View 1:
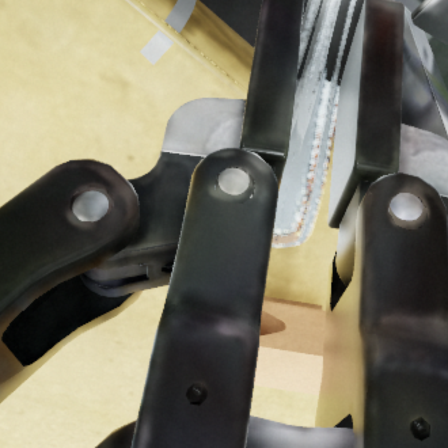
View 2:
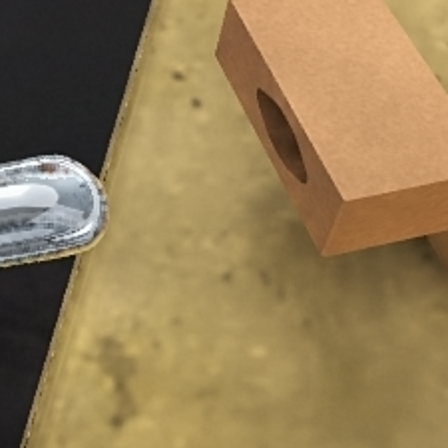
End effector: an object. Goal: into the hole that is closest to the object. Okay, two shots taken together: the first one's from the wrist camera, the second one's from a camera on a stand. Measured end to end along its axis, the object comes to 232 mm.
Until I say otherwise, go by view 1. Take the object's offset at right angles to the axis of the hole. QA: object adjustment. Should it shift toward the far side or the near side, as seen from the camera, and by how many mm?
Near side, 7 mm

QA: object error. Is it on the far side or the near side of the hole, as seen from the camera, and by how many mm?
Far side, 7 mm

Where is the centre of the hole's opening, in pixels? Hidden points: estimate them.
(251, 321)

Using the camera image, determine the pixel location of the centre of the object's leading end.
(268, 244)

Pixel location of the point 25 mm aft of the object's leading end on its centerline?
(283, 187)

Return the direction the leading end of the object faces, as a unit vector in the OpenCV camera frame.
[-0.15, 0.63, 0.76]

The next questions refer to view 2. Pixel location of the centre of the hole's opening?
(281, 134)

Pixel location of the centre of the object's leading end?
(106, 194)

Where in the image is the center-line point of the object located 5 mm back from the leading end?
(78, 199)

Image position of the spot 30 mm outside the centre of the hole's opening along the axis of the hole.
(119, 165)

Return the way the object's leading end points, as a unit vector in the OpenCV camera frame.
[0.95, -0.17, 0.25]

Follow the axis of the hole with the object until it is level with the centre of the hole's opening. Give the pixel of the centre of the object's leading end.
(273, 161)

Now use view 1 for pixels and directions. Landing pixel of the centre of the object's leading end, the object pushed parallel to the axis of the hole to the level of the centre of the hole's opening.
(252, 301)
